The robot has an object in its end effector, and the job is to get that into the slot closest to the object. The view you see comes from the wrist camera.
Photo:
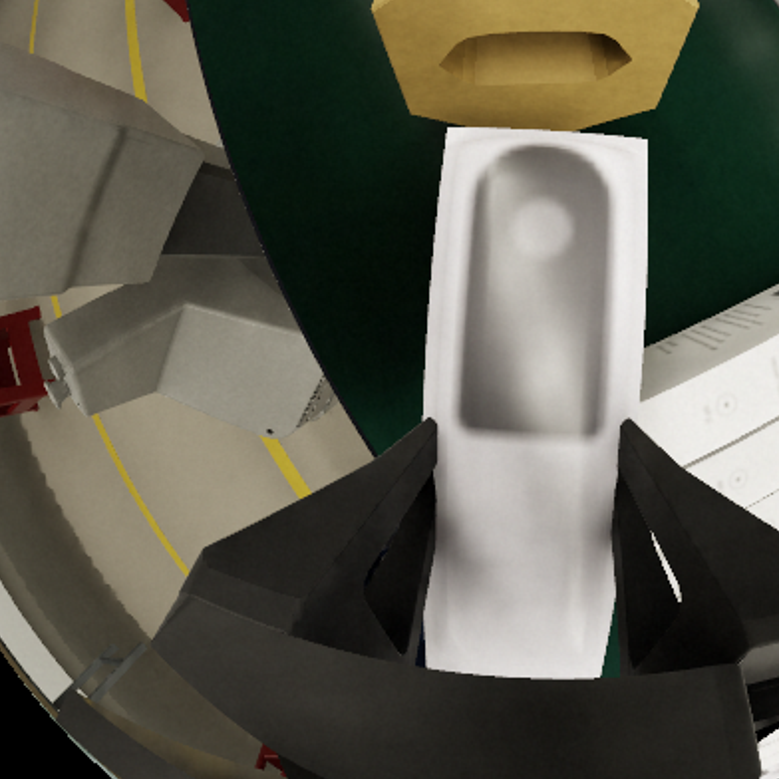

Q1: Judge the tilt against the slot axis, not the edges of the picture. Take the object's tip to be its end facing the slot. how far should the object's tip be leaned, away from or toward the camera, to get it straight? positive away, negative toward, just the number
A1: +7.9°

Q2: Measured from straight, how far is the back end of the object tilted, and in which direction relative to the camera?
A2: 7.9°, away from the camera

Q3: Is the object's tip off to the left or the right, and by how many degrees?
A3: The right, 6.4°

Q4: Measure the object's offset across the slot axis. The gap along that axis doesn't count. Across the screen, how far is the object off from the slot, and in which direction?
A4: 1.8 mm to the right

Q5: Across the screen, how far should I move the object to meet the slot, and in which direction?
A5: 1.8 mm to the left

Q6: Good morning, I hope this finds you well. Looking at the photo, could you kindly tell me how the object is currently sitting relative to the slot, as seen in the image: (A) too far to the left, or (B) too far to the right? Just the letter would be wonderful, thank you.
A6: B

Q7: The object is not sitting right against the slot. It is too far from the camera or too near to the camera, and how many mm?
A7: Too far from the camera, by 2.9 mm.

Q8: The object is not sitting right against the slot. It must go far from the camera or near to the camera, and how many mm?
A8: Near to the camera, by 2.9 mm.
